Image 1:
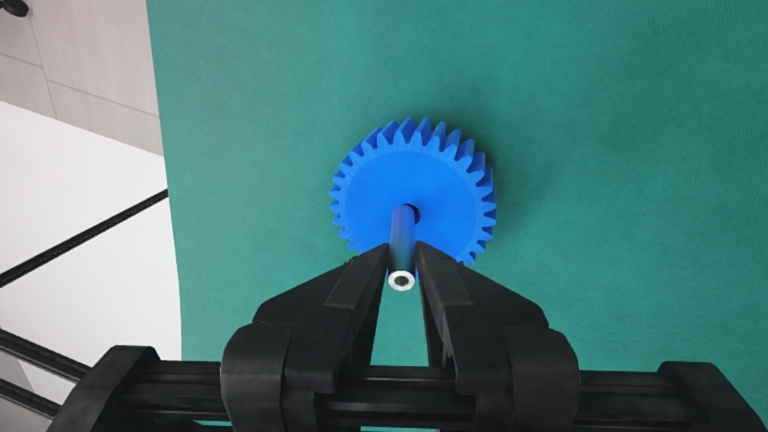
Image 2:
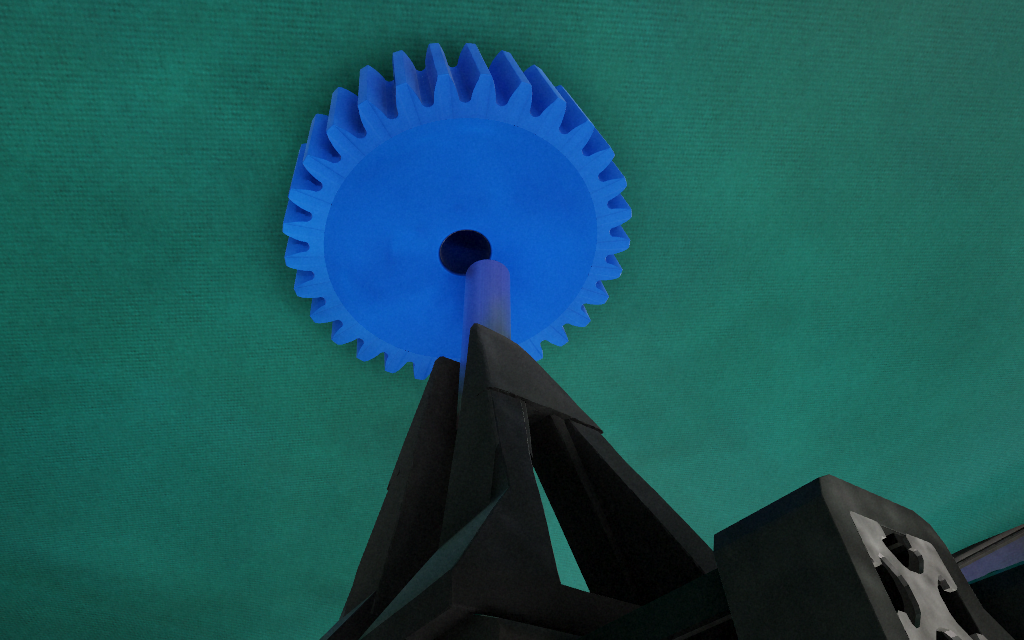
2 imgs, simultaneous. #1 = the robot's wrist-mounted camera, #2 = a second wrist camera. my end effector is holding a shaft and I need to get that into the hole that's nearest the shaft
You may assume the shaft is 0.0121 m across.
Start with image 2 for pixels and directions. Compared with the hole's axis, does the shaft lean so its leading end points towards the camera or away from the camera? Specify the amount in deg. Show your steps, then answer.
Leading end at [487, 275]
10 mm back along its center line: [487, 300]
If it were straight, that would be at [493, 296]
The difference has a component of 2.9 px away from the camera
At about 3.12 px/mm, that's 2.9 / 3.12 = 0.9 mm
Its back end leans asin(0.9 / 10) = 5° that way, so its leading end points towards the camera
=> 5° towards
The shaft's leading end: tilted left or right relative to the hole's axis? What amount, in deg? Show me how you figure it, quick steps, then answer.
Leading end at [487, 275]
10 mm back along its center line: [487, 300]
If it were straight, that would be at [493, 296]
The difference has a component of 6.7 px left
At about 3.83 px/mm, that's 6.7 / 3.83 = 1.7 mm
Its back end leans asin(1.7 / 10) = 10° that way, so its leading end points right
=> 10° right
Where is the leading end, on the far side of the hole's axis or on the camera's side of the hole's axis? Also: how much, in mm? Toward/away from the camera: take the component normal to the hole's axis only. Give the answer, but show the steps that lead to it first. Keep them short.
Image 2: leading end at [487, 275], hole at [465, 253]
Image 1: leading end at [403, 214], hole at [407, 215]
Let g be the gap along the axis, d the offset away from image 2's camera, and s the offset to the right in image 2
s ≈ 4.6 mm
In image 2 it looks 7.3 mm out along the axis: 0.51 g + 0.86 d - 0.02 s = 7.3
In image 1 it looks 0.4 mm out along the axis: 0.5 g - 0.76 d - 0.41 s = 0.4
Solving: g = 9.3 mm, d = 3.1 mm
=> 3.1 mm to the far side
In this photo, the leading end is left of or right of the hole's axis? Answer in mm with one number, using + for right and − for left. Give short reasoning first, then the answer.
Leading end at [487, 275], hole at [465, 253]
Gap along the axis ≈ 9.3 mm
Pushed straight in, it lands at [483, 258]
Its miss has a component of 16.2 px right
Scale that way ≈ 3.53 px/mm
Offset = 16.2 / 3.53 = 4.6 mm
=> 4.6
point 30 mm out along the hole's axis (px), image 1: [396, 242]
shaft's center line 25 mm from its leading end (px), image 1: [402, 241]
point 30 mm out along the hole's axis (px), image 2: [479, 315]
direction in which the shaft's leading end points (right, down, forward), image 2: [-0.01, -0.69, 0.72]
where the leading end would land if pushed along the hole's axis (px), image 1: [406, 206]
